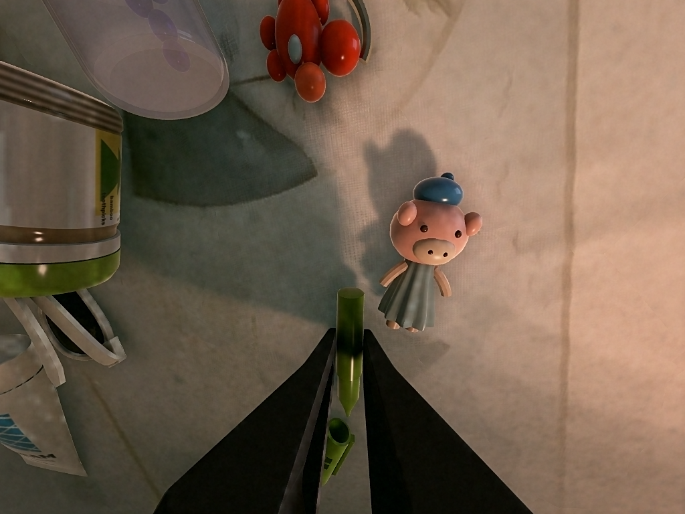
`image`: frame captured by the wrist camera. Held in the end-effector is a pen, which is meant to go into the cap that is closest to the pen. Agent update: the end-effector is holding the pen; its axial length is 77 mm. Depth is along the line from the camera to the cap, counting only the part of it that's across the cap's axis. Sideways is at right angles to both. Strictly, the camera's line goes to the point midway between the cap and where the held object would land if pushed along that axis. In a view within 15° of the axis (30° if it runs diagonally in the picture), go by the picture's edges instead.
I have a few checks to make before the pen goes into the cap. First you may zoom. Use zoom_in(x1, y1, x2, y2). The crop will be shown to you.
zoom_in(290, 360, 390, 460)
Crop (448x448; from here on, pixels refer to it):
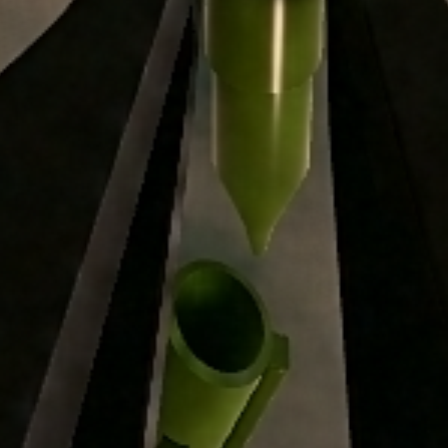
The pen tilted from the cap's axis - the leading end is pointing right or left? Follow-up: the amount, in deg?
Right, 20°
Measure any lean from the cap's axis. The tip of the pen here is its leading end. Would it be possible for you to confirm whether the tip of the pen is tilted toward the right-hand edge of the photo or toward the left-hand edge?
It is tilted toward the right-hand edge.
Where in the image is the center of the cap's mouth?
(219, 318)
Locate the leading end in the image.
(258, 250)
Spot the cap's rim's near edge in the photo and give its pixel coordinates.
(197, 359)
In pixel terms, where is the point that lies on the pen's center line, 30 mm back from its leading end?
(263, 53)
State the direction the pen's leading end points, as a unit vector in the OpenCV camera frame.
[-0.01, 0.97, 0.24]
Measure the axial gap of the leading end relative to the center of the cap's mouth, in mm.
12.5 mm
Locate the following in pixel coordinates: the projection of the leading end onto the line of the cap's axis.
(257, 249)
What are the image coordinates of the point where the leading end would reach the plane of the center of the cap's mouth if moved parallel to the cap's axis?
(221, 319)
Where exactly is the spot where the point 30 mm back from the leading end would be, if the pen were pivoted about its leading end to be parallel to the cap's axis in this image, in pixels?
(355, 71)
